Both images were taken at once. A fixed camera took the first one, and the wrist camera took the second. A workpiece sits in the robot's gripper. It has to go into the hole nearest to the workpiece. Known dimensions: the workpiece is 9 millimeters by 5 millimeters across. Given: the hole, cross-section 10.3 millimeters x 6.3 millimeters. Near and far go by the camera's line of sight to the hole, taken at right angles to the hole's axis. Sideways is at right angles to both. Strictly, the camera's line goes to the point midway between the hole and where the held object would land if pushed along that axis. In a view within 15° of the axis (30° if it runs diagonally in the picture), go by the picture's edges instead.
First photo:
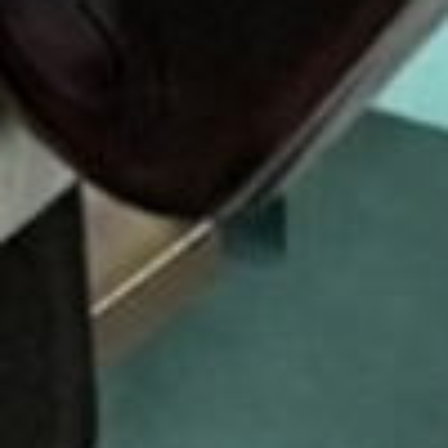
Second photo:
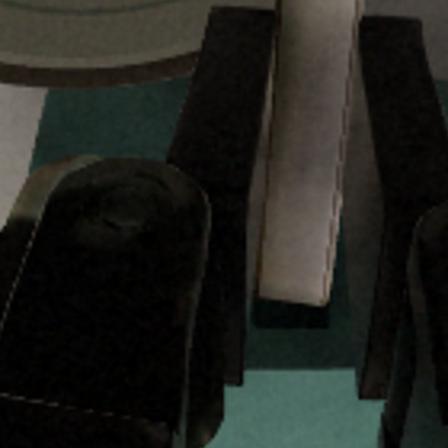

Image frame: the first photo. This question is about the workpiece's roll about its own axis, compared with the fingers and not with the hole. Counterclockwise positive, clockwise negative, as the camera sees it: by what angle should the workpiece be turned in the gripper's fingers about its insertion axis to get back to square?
6.1°

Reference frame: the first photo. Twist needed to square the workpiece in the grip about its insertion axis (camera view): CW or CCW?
CCW

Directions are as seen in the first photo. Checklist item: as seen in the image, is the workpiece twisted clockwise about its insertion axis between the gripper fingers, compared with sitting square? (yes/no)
Yes

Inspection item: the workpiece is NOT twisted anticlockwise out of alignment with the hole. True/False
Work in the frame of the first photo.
True

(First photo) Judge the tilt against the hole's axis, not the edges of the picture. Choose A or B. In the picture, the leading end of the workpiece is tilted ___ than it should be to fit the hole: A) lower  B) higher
B

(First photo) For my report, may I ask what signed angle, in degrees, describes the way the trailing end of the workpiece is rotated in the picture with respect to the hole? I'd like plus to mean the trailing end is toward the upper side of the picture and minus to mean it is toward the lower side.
-4.7°

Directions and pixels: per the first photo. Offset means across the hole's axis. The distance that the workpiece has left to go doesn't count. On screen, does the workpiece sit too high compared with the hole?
Yes

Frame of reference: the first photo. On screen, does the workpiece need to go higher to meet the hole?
No

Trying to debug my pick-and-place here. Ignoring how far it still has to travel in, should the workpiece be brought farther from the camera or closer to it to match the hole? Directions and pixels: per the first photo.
Farther

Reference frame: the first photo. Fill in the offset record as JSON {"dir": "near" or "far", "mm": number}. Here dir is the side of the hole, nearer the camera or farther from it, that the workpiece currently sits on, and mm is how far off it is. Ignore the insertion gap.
{"dir": "near", "mm": 1.3}

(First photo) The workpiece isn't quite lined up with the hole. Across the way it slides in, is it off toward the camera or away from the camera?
toward

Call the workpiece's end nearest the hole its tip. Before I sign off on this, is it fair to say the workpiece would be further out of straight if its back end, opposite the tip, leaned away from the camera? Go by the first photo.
Yes
